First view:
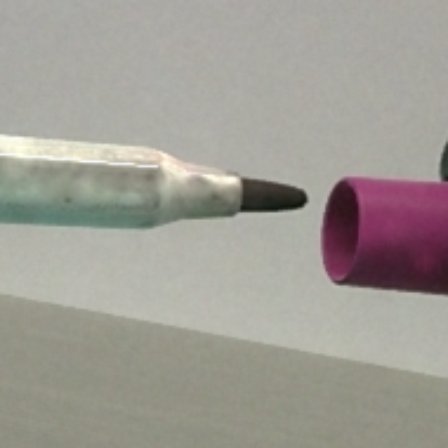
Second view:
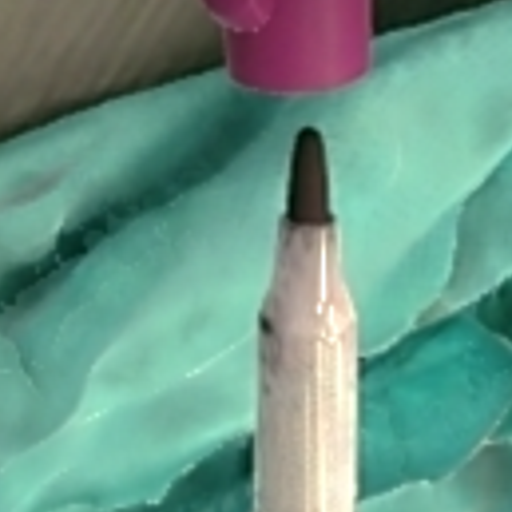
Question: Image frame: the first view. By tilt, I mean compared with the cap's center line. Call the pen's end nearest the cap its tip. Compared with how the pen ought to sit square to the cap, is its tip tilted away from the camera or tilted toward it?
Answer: Toward it
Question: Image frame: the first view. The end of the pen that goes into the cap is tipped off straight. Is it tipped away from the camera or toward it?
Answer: toward
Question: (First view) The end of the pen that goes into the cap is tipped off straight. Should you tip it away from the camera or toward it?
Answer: away
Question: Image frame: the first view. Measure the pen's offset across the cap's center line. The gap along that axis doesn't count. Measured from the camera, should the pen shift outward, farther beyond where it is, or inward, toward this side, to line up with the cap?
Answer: Inward
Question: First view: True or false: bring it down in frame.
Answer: True
